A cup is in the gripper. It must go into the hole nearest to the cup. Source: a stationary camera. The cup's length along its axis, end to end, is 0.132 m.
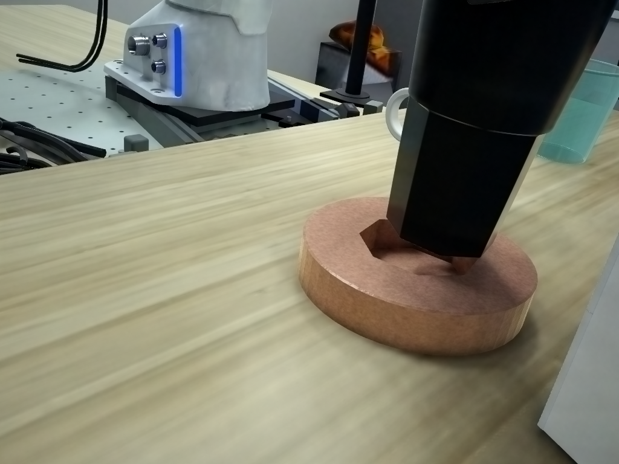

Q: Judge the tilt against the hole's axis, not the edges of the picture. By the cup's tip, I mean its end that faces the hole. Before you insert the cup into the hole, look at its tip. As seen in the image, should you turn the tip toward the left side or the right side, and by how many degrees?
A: The right side, 3 degrees

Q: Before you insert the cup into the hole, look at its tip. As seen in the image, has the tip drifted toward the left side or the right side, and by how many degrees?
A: The left side, 3 degrees

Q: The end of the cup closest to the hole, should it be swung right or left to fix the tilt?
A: It should be swung right.

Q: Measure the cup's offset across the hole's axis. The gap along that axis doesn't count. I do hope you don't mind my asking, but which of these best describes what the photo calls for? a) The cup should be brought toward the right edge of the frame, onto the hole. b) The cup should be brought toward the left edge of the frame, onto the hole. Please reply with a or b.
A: b
